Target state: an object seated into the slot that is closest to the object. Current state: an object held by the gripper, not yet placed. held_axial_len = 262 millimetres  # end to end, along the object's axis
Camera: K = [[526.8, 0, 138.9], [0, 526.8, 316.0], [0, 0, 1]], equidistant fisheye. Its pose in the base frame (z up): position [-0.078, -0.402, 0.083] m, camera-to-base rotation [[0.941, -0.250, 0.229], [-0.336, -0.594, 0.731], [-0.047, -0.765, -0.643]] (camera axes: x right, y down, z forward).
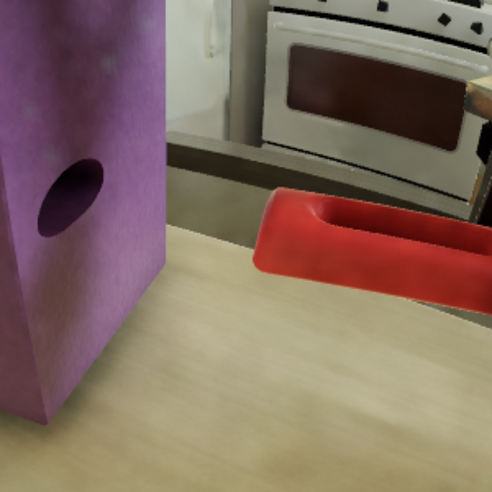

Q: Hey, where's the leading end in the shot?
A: (260, 223)
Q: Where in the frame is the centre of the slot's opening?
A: (73, 193)
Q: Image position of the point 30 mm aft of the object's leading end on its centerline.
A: (452, 259)
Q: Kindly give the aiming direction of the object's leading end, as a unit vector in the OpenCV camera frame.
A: [-0.94, -0.18, 0.28]
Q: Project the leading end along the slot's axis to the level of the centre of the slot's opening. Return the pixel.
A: (70, 192)
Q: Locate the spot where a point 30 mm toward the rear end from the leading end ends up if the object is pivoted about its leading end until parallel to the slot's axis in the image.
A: (453, 265)
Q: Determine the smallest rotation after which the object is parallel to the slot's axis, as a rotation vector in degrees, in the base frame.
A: [0, 0, -3]
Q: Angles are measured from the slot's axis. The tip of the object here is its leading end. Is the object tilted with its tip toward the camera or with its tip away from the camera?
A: It's tilted 3° with its tip toward the camera.
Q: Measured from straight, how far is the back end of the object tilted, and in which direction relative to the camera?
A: 3°, away from the camera
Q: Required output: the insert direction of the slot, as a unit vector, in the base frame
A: [-0.74, 0.68, 0.00]
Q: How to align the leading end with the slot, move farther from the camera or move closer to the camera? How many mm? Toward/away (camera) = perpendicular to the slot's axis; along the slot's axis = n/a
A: Farther, 0.9 mm
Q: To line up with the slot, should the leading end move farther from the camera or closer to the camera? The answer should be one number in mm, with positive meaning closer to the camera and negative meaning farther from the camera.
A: -0.9
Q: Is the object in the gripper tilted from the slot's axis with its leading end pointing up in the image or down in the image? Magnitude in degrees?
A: Down, 2°
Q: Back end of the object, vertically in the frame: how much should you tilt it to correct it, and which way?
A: 2°, down
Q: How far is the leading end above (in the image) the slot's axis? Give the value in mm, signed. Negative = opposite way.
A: 0.1
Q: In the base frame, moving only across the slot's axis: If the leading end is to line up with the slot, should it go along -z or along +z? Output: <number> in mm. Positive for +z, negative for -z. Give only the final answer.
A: -0.5
